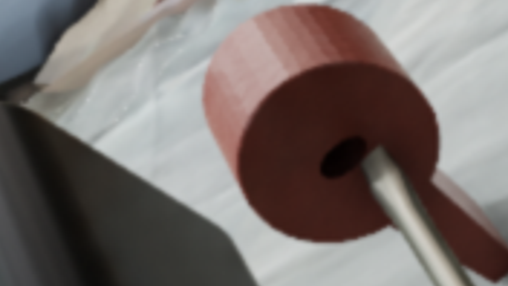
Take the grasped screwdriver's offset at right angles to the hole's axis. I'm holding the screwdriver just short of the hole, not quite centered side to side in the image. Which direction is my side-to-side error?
Rightward.

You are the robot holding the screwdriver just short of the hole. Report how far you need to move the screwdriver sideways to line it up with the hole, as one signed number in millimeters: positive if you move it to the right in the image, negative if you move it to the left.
-6 mm

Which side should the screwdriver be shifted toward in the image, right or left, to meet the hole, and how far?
Left, 6 mm
